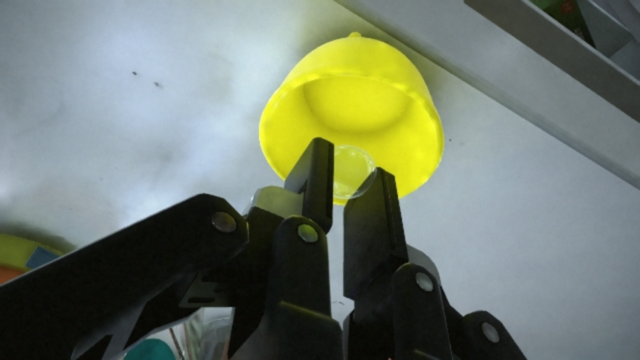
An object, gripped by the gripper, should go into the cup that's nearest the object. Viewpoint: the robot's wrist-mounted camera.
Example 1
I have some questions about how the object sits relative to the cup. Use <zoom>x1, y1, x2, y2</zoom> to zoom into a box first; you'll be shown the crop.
<zoom>180, 40, 460, 320</zoom>
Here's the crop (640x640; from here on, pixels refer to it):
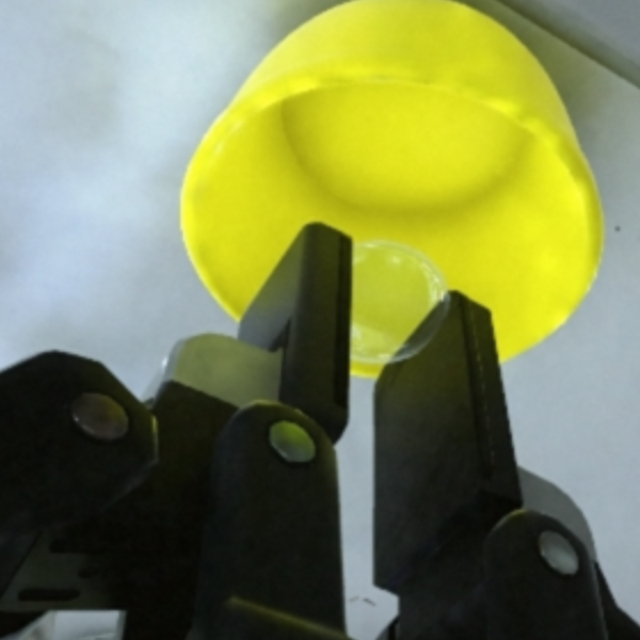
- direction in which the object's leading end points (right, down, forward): [0.04, -0.62, 0.79]
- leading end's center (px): (377, 291)
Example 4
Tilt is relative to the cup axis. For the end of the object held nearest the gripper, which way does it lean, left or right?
right
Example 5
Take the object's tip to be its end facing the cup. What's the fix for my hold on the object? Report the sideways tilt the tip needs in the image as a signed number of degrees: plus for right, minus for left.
5°
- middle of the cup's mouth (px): (385, 249)
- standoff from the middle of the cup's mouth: 4.8 mm
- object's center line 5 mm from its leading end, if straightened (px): (373, 317)
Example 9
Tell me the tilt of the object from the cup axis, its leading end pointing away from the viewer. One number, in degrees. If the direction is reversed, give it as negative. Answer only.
10
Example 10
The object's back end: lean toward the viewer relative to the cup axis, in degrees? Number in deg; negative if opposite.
10
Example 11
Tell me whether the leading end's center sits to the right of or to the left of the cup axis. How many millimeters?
left, 0.2 mm
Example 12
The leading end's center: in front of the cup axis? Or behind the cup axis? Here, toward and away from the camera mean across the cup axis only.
behind
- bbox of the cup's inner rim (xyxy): [194, 82, 587, 372]
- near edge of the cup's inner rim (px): (409, 82)
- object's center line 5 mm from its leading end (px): (377, 313)
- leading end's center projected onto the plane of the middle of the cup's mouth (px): (380, 267)
